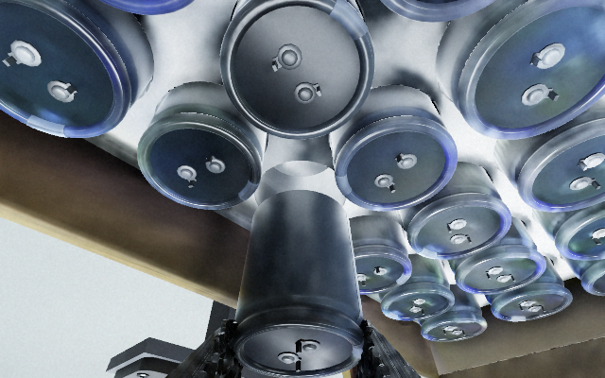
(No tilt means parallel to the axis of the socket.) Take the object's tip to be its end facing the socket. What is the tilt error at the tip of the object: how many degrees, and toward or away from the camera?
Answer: 4° away from the camera
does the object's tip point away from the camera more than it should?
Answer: yes
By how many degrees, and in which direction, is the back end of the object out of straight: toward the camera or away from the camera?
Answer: 4°, toward the camera
